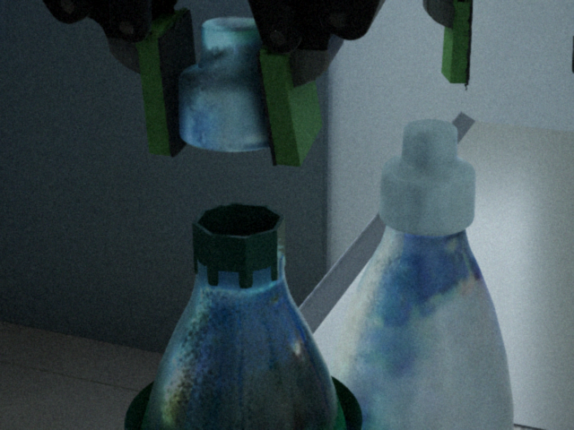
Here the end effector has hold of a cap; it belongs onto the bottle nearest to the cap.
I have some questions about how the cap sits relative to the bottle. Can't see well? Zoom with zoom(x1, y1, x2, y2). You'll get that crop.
zoom(80, 0, 380, 300)
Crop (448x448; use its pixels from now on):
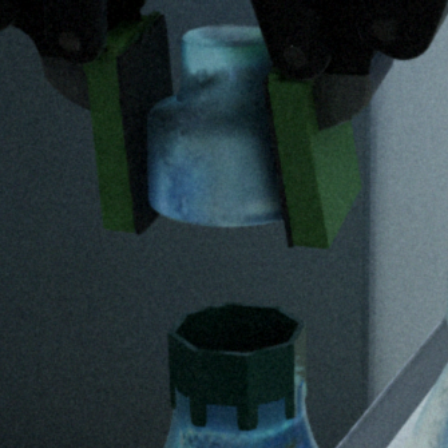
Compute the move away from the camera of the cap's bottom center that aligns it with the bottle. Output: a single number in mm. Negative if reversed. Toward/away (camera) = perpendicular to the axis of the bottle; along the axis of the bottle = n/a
-7
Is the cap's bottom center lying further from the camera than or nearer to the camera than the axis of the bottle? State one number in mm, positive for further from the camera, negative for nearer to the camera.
7
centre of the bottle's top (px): (237, 327)
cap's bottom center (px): (231, 202)
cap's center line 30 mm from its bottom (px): (228, 61)
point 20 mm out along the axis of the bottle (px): (235, 238)
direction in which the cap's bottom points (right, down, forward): [0.00, 0.93, 0.37]
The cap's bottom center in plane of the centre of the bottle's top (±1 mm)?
no
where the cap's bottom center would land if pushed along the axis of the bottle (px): (234, 314)
